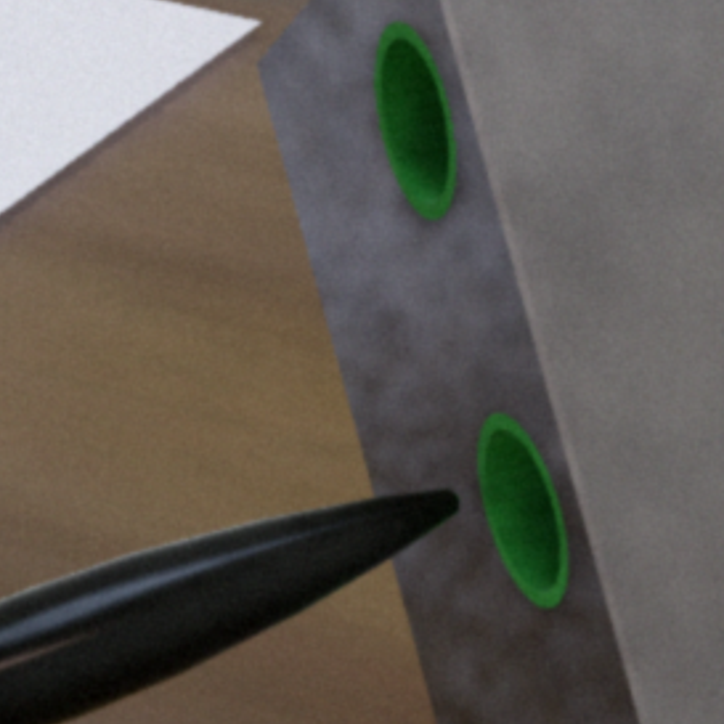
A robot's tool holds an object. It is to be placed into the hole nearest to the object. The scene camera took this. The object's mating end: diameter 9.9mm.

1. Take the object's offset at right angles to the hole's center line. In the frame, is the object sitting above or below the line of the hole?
Above

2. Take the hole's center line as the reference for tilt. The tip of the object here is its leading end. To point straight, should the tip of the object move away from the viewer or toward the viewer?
away

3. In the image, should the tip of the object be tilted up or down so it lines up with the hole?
down

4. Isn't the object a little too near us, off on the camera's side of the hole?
No

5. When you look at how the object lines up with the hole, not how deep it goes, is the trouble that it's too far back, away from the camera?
Yes
